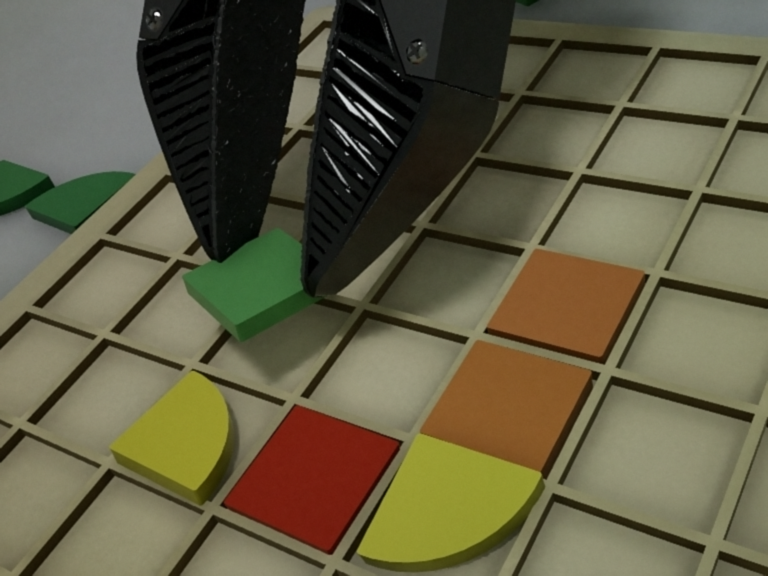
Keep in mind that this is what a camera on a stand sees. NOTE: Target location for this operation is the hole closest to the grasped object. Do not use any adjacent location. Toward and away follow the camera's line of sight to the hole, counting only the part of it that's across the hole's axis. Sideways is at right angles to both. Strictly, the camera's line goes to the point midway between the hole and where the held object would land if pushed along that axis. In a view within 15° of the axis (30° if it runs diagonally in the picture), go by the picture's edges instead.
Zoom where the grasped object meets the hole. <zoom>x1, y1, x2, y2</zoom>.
<zoom>120, 180, 420, 480</zoom>
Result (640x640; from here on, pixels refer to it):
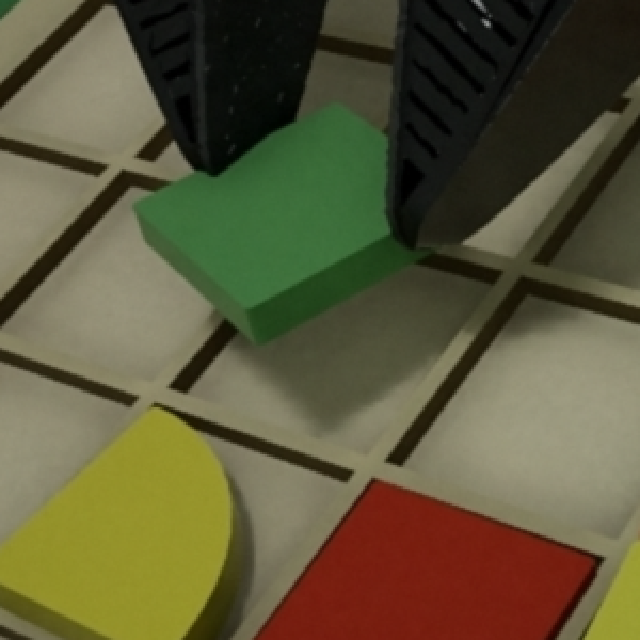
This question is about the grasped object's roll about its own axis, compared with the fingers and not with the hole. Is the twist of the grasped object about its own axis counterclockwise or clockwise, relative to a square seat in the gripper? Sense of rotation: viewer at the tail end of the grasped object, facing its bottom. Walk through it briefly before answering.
Across its bottom, its midline runs from (197, 291) to (407, 181)
Square in the fingers, that would run from (222, 305) to (382, 169)
So it's rolled about 18° clockwise
Answer: clockwise
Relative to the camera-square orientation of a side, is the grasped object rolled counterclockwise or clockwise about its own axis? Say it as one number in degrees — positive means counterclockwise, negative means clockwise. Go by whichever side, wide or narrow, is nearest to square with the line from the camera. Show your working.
Across its bottom, its midline runs from (197, 291) to (407, 181)
Square to the camera, that would run from (184, 268) to (424, 202)
So it's rolled about 21° counterclockwise
Answer: 21
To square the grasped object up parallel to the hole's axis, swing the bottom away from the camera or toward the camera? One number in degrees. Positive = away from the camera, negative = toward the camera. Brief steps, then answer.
If it were straight, the grasped object would be seen about 50° from end-on
It's seen about 56° from end-on
Its tail end leans 56 - 50 = 6° away from the camera, so its bottom points toward the camera
Answer: 6
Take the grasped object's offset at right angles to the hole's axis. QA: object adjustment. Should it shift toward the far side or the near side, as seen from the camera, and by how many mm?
Near side, 1.8 mm
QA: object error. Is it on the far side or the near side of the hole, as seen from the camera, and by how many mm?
Far side, 1.8 mm
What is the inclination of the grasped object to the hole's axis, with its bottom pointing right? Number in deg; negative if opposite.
-7
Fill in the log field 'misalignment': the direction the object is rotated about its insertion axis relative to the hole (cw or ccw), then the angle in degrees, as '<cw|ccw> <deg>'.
cw 21
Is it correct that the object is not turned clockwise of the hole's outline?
No
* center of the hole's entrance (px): (336, 329)
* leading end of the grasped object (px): (305, 234)
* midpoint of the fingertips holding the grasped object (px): (326, 217)
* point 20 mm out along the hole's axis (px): (277, 200)
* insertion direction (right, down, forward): [0.22, 0.70, 0.67]
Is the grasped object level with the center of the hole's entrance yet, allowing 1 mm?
no
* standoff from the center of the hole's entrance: 12.8 mm
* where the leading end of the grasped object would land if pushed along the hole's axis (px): (341, 315)
